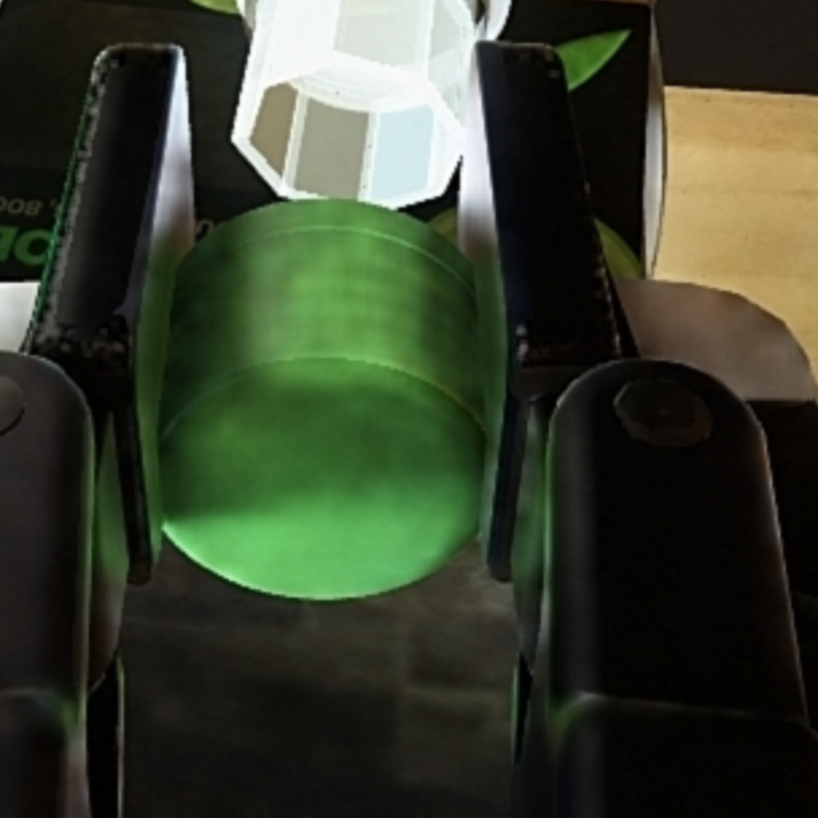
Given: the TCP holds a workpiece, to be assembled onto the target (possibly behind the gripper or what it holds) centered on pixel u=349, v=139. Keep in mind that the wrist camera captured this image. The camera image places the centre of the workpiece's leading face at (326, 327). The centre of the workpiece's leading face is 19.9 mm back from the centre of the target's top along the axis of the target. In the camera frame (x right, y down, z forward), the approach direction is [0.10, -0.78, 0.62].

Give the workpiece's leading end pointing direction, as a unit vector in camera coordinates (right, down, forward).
[-0.01, -0.63, 0.77]
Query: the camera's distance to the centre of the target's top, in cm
13.1 cm
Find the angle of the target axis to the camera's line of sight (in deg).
47
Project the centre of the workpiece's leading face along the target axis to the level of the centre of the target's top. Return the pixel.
(352, 142)
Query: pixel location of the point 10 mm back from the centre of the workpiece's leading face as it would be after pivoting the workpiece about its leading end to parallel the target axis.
(310, 435)
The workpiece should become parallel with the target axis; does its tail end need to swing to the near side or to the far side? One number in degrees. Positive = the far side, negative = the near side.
13
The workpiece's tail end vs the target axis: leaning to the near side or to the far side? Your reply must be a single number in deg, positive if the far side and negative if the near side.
-13
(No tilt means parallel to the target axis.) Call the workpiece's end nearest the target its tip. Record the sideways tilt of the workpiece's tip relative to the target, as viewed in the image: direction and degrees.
Left, 5°
